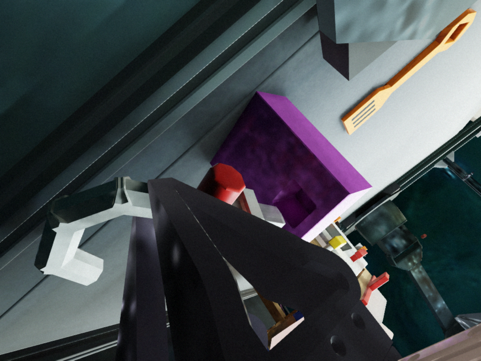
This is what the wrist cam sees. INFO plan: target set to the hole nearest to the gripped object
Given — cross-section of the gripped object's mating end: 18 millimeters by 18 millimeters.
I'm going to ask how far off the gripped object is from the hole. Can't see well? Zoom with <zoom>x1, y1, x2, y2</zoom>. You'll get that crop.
<zoom>270, 150, 400, 280</zoom>
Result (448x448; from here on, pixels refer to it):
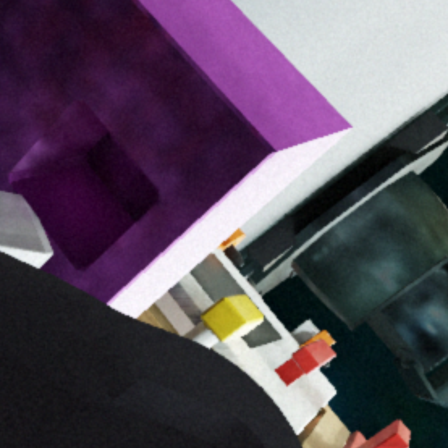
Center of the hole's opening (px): (79, 186)
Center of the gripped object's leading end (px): (33, 248)
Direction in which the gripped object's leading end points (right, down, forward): [0.82, 0.20, 0.53]
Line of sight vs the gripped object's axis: 49 degrees
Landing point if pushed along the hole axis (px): (110, 222)
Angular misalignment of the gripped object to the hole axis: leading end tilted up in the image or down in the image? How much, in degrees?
21 degrees down
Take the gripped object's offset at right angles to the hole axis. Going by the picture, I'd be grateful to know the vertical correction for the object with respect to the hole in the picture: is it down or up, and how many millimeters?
Up, 6.6 mm
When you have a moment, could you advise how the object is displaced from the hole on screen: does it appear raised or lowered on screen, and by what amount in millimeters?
Lowered, 6.6 mm
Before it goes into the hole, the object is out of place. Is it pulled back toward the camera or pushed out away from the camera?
Pulled back
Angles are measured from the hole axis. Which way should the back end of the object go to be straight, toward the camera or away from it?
Toward the camera, by 9°.
